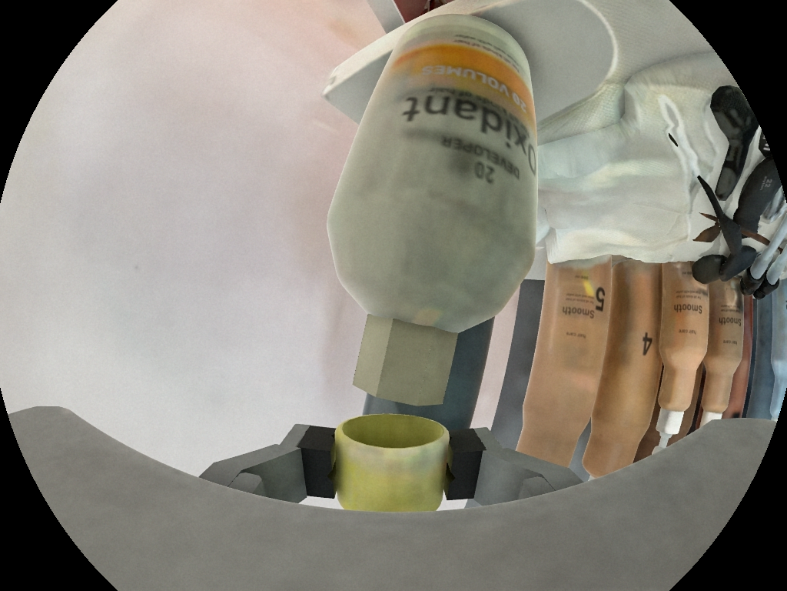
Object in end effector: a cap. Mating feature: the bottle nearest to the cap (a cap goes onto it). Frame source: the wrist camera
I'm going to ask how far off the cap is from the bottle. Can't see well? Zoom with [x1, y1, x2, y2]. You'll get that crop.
[290, 300, 490, 500]
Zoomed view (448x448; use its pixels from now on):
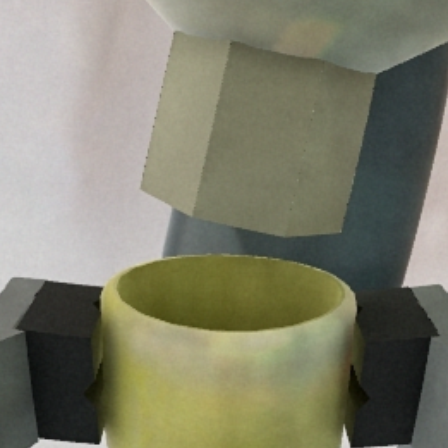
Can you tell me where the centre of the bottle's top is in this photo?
x=241, y=204
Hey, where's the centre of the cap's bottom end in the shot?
x=229, y=287
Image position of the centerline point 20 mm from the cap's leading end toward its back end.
x=224, y=412
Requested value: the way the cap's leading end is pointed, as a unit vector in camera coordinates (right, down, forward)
[0.03, -0.99, 0.13]
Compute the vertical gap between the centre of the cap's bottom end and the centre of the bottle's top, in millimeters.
10.9 mm
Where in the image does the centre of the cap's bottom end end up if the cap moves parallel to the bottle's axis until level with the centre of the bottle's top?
x=246, y=211
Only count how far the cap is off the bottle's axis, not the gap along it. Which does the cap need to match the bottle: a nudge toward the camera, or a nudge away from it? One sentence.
It needs a nudge away from the camera.
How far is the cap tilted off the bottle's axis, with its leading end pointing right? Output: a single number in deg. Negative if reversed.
-10
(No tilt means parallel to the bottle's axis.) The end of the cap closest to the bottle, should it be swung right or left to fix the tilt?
It should be swung right.
